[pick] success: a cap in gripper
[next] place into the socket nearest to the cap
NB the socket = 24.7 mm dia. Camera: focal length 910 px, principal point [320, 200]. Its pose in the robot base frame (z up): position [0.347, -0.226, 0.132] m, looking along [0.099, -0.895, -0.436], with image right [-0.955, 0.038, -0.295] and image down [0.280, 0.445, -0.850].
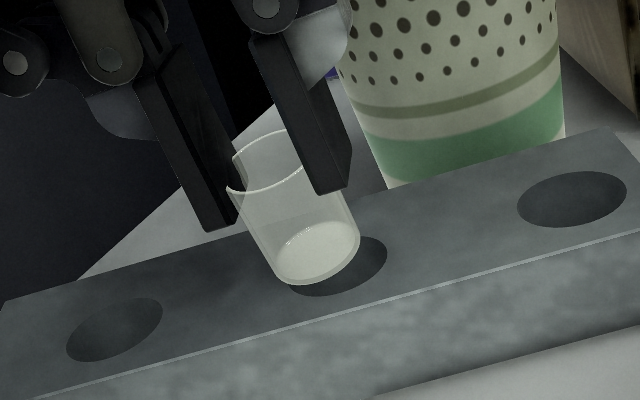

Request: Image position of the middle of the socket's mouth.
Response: [336, 265]
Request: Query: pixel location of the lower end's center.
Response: [317, 253]
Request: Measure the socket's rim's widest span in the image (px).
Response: 104 px
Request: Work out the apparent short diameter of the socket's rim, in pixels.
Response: 52 px
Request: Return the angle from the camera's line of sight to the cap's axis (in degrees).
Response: 55°
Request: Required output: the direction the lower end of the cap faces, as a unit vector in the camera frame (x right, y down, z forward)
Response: [0.38, 0.75, 0.53]
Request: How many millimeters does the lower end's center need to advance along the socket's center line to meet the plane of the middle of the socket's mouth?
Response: 2.0 mm
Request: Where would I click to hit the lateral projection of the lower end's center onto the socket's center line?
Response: [334, 258]
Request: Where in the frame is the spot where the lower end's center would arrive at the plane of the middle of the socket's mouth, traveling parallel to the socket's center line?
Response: [320, 260]
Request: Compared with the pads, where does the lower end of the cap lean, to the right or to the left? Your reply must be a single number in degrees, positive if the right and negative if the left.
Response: 0
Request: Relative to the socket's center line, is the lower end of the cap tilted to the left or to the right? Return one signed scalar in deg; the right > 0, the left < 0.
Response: 7
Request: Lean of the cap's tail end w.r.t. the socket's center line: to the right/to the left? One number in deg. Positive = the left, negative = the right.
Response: 7
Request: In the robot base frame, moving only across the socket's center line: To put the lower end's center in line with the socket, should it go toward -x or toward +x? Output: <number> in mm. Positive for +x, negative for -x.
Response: -3.9
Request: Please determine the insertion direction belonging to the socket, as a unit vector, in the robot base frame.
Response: [0.00, 0.00, -1.00]
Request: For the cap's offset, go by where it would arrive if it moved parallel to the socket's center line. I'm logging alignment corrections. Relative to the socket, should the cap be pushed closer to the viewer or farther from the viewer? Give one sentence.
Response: It should be pushed closer to the viewer.
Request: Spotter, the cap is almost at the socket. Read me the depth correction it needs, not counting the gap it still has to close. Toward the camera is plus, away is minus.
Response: +4.7 mm
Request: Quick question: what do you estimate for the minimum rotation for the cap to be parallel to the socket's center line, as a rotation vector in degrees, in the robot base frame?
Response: [7, -6, 0]
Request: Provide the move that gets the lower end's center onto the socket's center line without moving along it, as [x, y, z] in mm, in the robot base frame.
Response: [-3.9, 4.3, 0.0]
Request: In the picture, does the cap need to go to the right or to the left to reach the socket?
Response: It needs to go to the right.
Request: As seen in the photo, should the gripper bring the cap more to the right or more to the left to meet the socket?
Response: It should bring it more to the right.
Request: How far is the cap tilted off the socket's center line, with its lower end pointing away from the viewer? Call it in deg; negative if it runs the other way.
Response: 7
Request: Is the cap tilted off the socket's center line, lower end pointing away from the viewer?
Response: yes
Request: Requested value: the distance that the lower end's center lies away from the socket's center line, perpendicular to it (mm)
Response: 5.8 mm
